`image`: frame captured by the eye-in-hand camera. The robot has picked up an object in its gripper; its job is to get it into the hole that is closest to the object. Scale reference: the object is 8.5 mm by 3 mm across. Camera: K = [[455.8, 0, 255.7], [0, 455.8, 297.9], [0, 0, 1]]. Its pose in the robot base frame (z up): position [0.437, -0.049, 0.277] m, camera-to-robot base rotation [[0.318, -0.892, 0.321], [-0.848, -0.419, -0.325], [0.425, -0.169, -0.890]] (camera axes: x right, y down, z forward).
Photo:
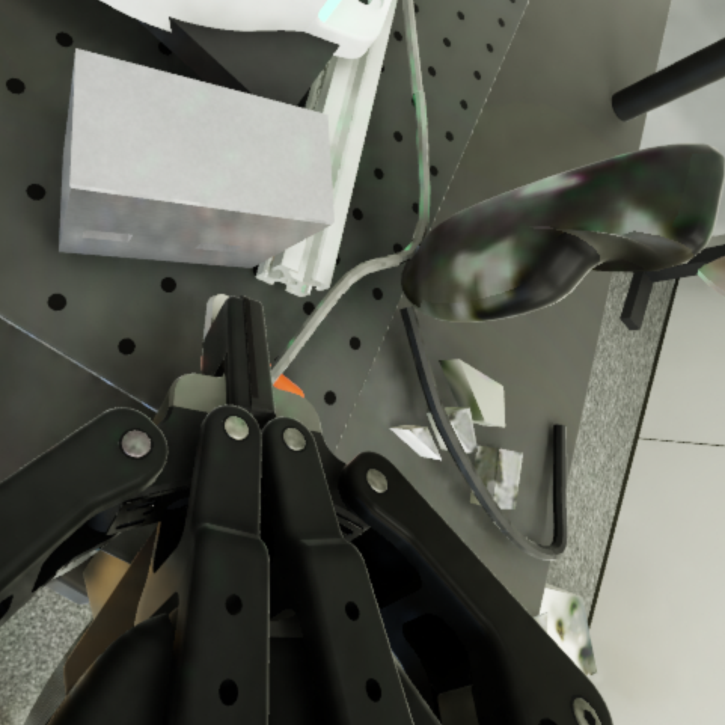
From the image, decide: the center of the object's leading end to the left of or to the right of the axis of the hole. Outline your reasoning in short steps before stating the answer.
Leading end at x=222, y=295, hole at x=217, y=247
Gap along the axis ≈ 15.6 mm
Pushed straight in, it lands at x=221, y=246
Its miss has a component of 3.3 px to the right
Scale that way ≈ 3.19 px/mm
Offset = 3.3 / 3.19 = 1.0 mm
=> right
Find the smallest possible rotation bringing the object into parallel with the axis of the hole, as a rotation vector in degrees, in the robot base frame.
[2, -6, 9]
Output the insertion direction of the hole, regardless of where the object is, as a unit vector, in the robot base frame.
[0.92, 0.38, 0.00]
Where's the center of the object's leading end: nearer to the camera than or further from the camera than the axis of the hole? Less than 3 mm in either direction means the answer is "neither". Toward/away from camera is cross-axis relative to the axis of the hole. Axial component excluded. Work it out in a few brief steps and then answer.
Leading end at x=222, y=295, hole at x=217, y=247
Gap along the axis ≈ 15.6 mm
Pushed straight in, it lands at x=221, y=246
Its miss has a component of 0.7 px nearer to the camera
Scale that way ≈ 0.91 px/mm
Offset = 0.7 / 0.91 = 0.8 mm
=> neither
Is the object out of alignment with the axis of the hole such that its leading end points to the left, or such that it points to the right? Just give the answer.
right
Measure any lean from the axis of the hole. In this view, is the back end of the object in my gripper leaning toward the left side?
Yes
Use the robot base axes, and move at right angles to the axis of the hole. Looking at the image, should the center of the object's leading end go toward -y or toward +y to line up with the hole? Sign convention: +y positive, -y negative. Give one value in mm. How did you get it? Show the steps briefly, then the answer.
Move to the right ≈ -1.0 mm, along [0.36, -0.86, 0.36]
Move further from the camera ≈ 0.7 mm, along [0.14, -0.33, -0.93]
y: -1.0 × -0.86 + 0.7 × -0.33 = 0.6 mm
=> 0.6
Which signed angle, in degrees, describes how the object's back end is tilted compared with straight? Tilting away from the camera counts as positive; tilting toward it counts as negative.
-9°
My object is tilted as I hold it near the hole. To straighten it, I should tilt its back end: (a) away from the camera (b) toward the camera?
a
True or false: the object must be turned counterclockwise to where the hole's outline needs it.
True
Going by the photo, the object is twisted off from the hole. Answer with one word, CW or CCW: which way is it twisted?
CW
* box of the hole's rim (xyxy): [194, 242, 241, 252]
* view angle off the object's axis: 71°
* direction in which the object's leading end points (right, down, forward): [0.07, -0.94, 0.33]
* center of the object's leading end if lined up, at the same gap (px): x=218, y=296
